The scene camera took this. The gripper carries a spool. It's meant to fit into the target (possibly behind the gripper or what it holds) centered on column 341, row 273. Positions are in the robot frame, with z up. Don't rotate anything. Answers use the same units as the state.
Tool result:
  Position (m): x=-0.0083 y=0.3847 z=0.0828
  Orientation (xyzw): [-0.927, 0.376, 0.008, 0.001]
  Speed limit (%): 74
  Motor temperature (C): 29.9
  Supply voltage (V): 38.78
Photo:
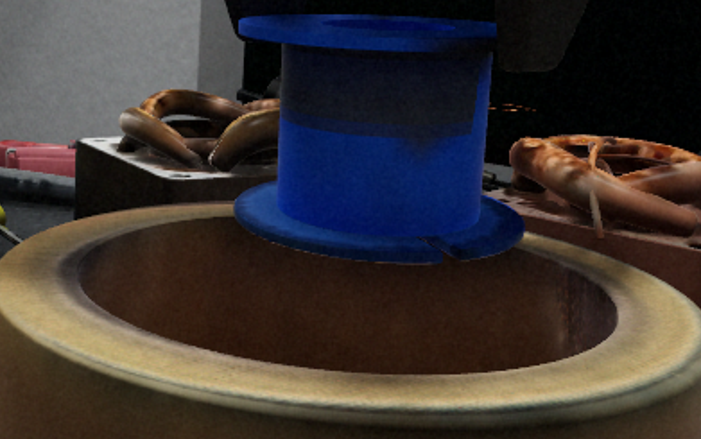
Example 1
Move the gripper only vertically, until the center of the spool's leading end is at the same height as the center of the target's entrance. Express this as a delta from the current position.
x=0.0000 y=0.0000 z=-0.0036
